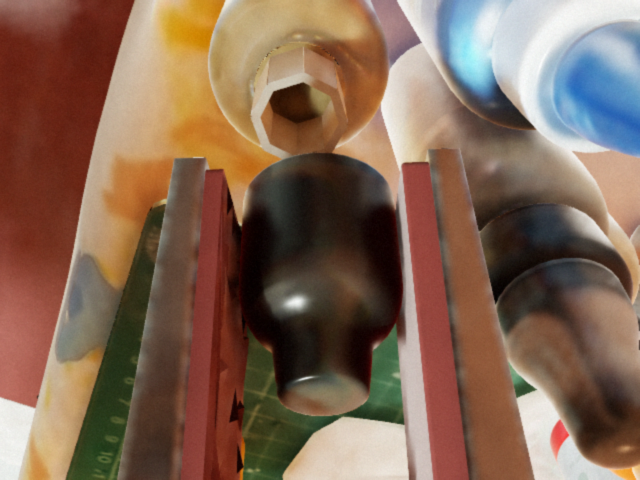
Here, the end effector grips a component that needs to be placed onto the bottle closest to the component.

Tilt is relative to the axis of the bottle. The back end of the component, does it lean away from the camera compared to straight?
Yes
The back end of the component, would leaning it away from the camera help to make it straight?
No
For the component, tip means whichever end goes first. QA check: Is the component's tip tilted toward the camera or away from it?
The tip is tilted 20.2° toward the camera.
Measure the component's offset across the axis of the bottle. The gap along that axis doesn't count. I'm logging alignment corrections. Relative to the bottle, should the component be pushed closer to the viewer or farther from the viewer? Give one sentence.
It should be pushed closer to the viewer.
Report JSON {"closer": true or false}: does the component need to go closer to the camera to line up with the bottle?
{"closer": true}
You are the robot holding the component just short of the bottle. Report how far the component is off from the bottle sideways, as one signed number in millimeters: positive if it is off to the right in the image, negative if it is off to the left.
+2.2 mm
